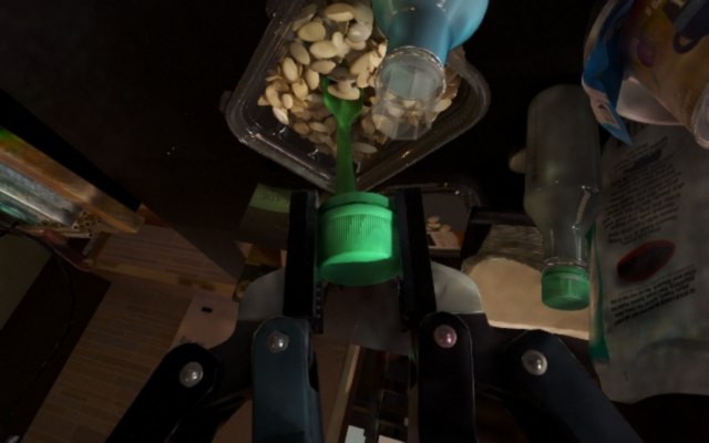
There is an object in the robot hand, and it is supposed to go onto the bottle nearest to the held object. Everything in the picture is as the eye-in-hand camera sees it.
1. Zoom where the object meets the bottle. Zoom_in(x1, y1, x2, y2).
zoom_in(280, 100, 530, 350)
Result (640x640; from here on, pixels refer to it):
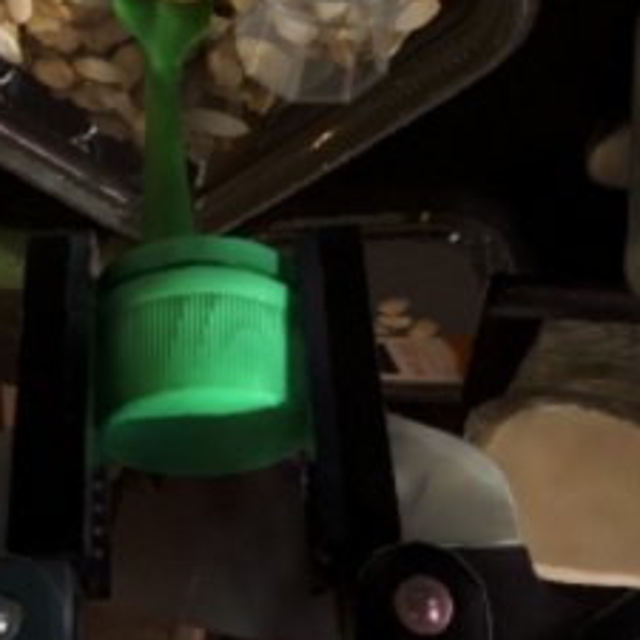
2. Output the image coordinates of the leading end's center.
(198, 291)
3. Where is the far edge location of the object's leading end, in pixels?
(189, 340)
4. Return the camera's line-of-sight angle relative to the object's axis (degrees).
60°
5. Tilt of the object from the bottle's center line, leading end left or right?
Left
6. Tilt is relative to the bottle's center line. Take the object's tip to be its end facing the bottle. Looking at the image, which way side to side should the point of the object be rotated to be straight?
Right
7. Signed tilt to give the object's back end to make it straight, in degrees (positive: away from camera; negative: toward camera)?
+3°
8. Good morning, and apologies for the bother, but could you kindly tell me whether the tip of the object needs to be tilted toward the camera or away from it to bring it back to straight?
Toward
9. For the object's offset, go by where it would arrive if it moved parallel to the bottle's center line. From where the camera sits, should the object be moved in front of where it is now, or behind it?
in front
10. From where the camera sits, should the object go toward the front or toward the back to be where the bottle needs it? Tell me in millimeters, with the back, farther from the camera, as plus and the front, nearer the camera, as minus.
-4 mm
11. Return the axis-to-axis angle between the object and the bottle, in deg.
15°
